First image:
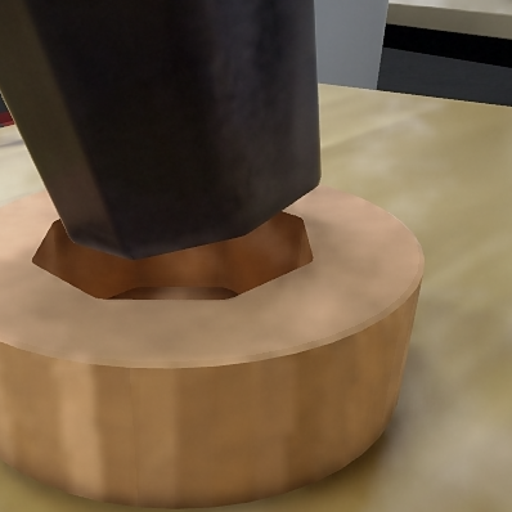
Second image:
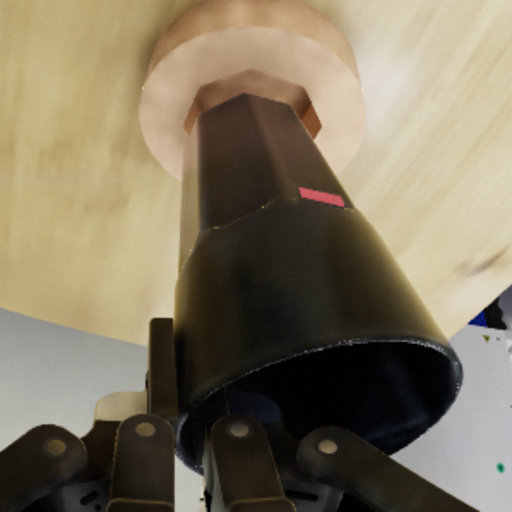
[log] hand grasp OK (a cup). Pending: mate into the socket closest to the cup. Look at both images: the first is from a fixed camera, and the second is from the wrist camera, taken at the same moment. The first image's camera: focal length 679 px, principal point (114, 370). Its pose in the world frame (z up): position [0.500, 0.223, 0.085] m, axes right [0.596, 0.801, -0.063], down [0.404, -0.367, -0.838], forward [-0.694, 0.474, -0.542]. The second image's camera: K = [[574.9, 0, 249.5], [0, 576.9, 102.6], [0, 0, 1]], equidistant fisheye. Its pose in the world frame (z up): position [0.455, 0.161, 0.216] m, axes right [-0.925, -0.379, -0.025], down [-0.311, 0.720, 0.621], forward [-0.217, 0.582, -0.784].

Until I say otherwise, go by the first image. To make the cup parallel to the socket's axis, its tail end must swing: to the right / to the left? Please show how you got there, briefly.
Leading end at (192, 197)
30 mm back along its center line: (154, 45)
If it were straight, that would be at (192, 36)
The difference has a component of 38.1 px to the left
At about 5.5 px/mm, that's 38.1 / 5.5 = 6.9 mm
Its tail end leans asin(6.9 / 30) = 13° that way, so its leading end points to the right
Answer: Right
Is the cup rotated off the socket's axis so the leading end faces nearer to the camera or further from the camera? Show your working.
If it were straight, the cup would be seen about 71° from end-on
It's seen about 69° from end-on
Its tail end leans 71 - 69 = 2° nearer to the camera, so its leading end points further from the camera
Answer: Further
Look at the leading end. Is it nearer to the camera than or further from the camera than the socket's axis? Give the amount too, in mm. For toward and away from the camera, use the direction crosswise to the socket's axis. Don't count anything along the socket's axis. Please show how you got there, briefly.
The first image: leading end at (192, 197), socket at (171, 239)
The second image: leading end at (245, 146), socket at (252, 126)
Let g be the gap along the axis, d the offset away from the first image's camera, and s the offset to the right in the first image
s ≈ 4.4 mm
In the first image it looks 8.3 mm out along the axis: 0.93 g + 0.38 d - 0.01 s = 8.3
In the second image it looks -2.5 mm across the axis (right is positive): 0.47 d - 0.88 s = -2.5
Solving: g = 7.8 mm, d = 2.9 mm
Answer: Further, 2.9 mm
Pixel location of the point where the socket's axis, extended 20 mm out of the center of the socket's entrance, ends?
(169, 141)
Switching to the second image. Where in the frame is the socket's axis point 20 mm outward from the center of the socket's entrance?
(251, 158)
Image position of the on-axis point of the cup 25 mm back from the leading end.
(255, 182)
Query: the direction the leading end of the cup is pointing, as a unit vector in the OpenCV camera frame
[-0.16, -0.49, 0.86]
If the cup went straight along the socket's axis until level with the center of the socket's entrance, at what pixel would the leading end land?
(246, 134)
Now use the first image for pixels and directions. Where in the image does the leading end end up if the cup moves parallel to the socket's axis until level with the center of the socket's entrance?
(192, 233)
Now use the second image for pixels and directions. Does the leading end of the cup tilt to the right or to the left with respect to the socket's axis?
Left
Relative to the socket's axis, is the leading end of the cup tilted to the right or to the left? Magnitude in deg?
Left, 10°
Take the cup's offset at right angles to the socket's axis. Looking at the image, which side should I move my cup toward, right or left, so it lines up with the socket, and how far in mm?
Right, 2.5 mm
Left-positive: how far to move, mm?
-2.5 mm
